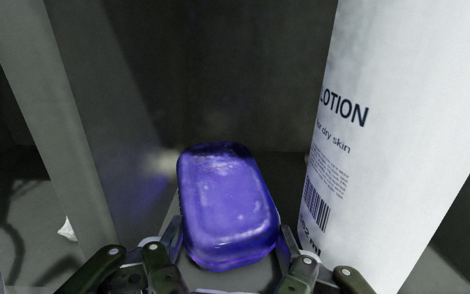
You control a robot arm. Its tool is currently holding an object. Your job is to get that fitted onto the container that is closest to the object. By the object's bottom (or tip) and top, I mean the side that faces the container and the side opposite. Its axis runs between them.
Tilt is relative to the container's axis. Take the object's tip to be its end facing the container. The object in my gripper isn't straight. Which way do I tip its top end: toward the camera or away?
Away from the camera.
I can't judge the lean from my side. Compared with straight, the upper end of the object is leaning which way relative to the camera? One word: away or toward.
toward
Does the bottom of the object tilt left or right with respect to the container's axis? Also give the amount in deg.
3° left
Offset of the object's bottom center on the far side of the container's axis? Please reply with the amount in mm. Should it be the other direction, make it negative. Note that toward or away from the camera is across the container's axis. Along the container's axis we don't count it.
-0.5
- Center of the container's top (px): [222, 204]
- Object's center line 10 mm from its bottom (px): [224, 183]
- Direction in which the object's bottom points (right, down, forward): [-0.07, 0.73, 0.68]
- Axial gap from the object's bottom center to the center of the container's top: 15.1 mm
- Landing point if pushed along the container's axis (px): [223, 204]
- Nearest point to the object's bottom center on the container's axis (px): [222, 190]
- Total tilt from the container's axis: 15°
